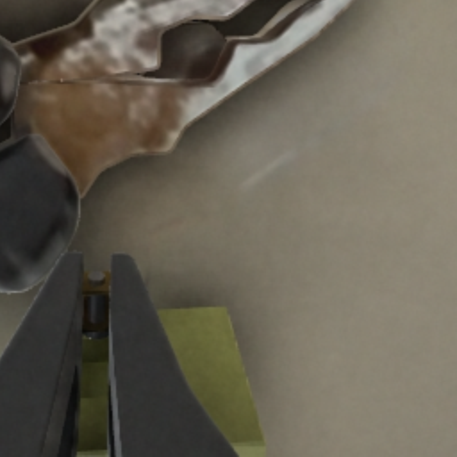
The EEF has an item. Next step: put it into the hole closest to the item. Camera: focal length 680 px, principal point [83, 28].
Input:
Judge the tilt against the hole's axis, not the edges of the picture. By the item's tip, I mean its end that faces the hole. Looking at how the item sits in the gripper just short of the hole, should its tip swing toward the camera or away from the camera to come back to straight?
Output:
Its tip should swing 13° away from the camera.
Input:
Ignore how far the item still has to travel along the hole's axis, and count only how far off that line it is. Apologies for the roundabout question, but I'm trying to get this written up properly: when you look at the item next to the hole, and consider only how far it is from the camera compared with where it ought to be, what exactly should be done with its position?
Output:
Move it farther from the camera
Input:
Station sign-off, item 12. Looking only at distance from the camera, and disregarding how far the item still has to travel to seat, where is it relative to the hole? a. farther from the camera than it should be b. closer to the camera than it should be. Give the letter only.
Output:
b
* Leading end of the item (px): [96, 334]
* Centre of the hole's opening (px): [98, 366]
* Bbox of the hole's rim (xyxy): [64, 336, 135, 398]
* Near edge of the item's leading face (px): [97, 345]
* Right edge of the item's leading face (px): [112, 334]
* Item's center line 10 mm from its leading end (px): [96, 277]
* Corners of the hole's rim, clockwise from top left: [64, 339], [127, 336], [135, 395], [65, 398]
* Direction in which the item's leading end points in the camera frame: [0.01, 0.98, 0.22]
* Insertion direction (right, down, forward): [0.02, 0.90, 0.43]
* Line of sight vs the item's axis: 53°
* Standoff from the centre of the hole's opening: 11.5 mm
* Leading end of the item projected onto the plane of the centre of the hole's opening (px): [97, 383]
